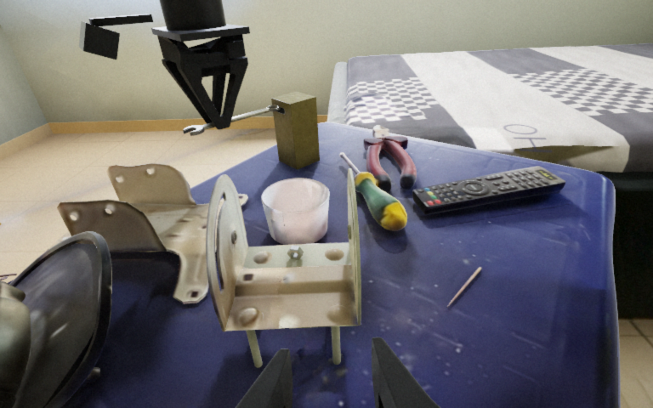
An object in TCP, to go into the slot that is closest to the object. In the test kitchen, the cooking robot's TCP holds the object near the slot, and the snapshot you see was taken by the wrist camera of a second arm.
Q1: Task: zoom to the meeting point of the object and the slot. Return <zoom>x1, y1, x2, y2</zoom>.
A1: <zoom>220, 40, 320, 140</zoom>
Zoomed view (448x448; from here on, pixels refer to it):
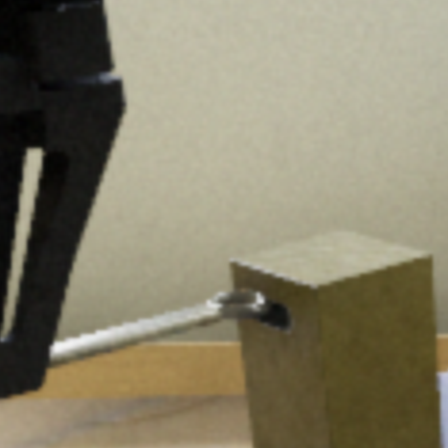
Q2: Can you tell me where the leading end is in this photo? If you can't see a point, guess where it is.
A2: (265, 297)
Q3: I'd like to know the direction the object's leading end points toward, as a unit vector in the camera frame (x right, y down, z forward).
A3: [0.76, -0.37, 0.53]
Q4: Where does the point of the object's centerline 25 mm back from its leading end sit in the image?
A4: (189, 318)
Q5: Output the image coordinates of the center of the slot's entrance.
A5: (267, 312)
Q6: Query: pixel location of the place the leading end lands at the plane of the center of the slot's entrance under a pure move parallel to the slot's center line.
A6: (267, 297)
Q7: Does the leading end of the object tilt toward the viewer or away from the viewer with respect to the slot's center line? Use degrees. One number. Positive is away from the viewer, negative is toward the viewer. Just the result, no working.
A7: -1.3
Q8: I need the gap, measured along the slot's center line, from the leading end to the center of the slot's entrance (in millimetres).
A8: 0.6 mm
